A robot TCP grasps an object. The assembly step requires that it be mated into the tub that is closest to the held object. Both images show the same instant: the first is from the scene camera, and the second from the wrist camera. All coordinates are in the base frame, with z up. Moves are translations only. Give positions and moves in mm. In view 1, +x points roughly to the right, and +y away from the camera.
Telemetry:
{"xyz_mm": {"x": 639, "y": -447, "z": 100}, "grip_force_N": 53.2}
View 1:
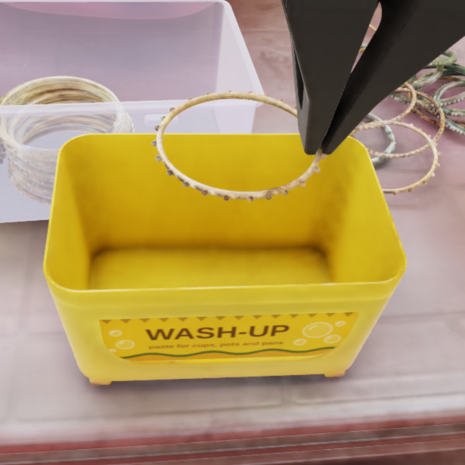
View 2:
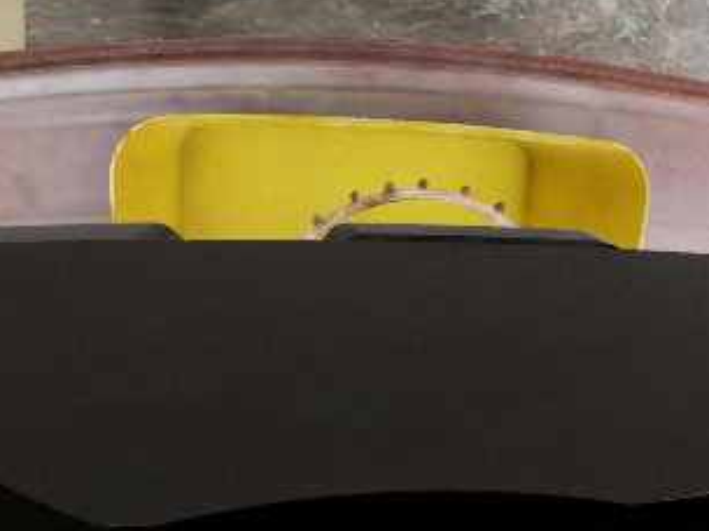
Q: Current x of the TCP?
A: 639
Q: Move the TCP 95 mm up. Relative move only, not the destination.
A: {"x": 0, "y": 0, "z": 95}
